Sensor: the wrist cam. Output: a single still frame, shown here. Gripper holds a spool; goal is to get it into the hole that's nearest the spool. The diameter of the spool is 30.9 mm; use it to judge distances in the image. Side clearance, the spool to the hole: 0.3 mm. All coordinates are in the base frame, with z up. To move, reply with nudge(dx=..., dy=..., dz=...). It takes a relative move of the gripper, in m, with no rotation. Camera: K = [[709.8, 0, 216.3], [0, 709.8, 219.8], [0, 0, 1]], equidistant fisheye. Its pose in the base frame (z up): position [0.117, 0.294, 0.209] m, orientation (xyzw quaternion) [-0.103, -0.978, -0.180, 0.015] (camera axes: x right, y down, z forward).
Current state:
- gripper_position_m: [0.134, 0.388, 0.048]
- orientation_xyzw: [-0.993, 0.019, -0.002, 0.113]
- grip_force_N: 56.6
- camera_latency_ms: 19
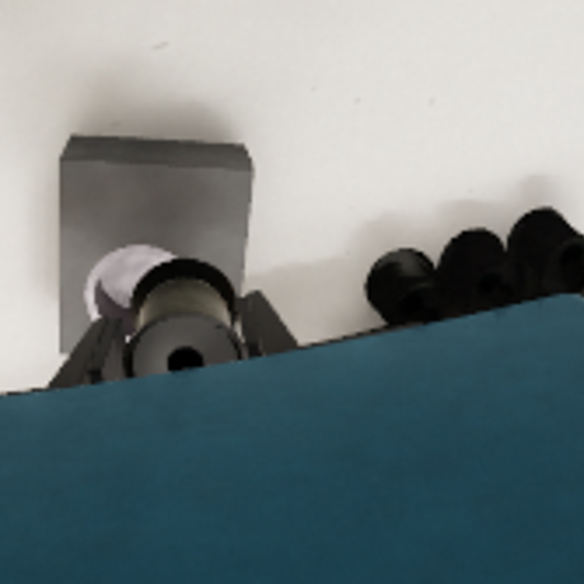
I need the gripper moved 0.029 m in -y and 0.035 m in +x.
nudge(dx=0.035, dy=-0.029, dz=0.000)
